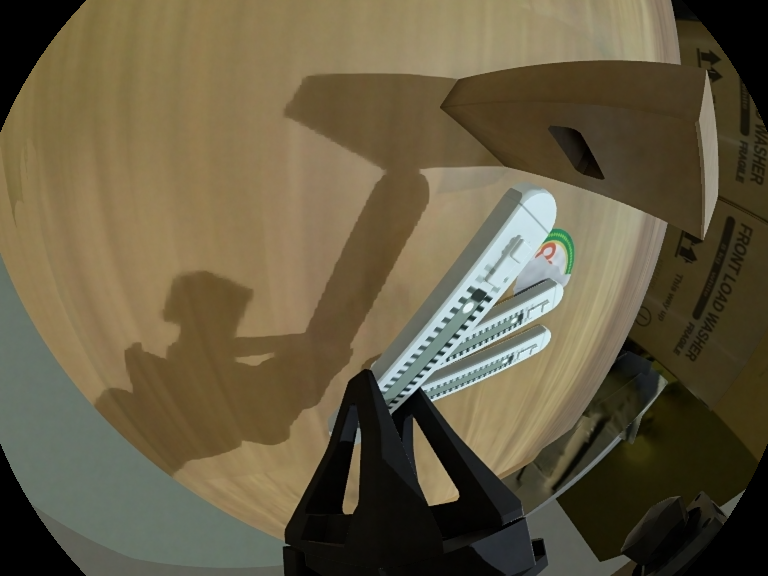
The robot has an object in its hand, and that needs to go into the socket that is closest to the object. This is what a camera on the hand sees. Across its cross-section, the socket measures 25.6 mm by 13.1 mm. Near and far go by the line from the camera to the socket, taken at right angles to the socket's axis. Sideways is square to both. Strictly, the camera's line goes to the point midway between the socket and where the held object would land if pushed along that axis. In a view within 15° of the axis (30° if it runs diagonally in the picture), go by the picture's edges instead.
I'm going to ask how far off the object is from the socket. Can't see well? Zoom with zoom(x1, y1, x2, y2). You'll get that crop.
zoom(320, 0, 710, 390)
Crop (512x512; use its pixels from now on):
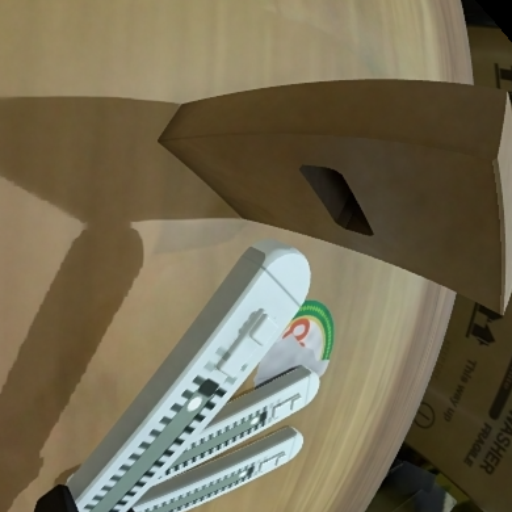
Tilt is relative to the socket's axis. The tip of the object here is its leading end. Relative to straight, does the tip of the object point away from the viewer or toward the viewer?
toward
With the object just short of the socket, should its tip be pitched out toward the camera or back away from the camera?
Back away from the camera
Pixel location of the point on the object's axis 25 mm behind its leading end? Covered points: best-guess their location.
[242, 321]
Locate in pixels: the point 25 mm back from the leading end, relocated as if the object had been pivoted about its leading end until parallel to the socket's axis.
[248, 325]
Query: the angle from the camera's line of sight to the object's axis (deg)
76
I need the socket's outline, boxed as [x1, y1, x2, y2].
[299, 164, 373, 235]
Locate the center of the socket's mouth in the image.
[338, 201]
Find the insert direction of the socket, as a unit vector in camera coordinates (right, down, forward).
[0.51, -0.82, -0.28]
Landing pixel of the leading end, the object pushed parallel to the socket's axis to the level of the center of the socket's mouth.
[315, 211]
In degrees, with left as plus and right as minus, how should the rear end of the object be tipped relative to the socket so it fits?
-4°
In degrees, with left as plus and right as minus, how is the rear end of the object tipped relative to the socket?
+4°
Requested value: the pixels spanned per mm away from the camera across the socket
1.7
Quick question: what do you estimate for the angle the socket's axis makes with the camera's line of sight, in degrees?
62
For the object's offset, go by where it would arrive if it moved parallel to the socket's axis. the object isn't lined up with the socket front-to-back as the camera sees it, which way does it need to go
forward, toward the camera
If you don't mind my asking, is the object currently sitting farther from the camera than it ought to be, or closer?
farther
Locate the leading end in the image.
[294, 250]
